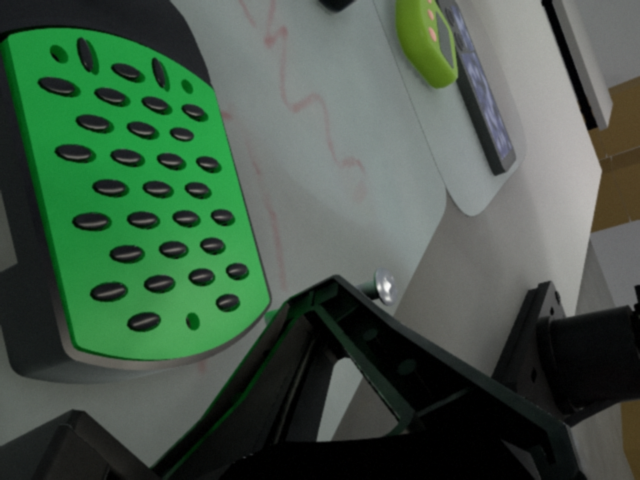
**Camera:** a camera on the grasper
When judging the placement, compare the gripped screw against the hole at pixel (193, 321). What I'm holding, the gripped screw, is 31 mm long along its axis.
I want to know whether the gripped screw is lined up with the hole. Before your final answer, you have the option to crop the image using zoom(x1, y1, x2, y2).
zoom(140, 160, 420, 440)
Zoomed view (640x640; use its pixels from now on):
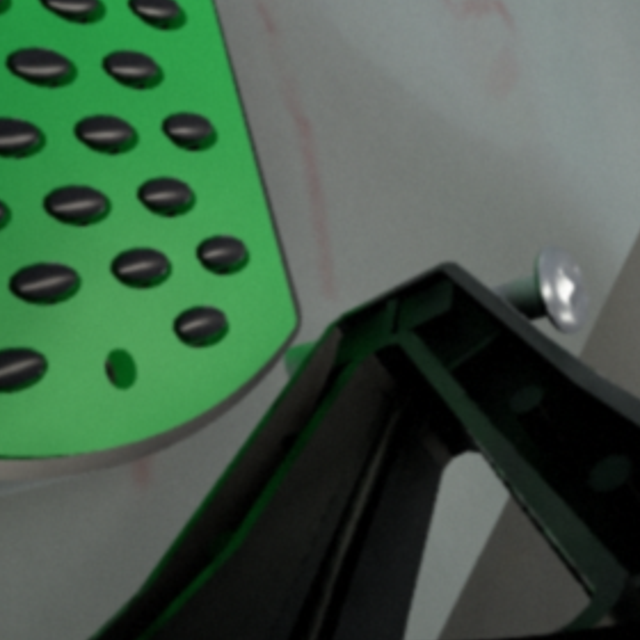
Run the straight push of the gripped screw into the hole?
Not yet. Move the gripped screw 5 mm toward the top of the picture and 4 mm toward the viewer. Then push it straight in.
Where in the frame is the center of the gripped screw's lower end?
(296, 366)
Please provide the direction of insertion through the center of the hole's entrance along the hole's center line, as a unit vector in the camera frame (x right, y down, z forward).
[-0.81, 0.29, 0.51]
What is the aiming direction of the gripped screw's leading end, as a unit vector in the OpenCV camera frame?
[-0.82, 0.29, 0.49]
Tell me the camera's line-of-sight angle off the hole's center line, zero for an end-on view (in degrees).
45°
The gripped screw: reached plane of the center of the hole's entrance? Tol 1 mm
No
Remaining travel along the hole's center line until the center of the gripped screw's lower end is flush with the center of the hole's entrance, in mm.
18 mm
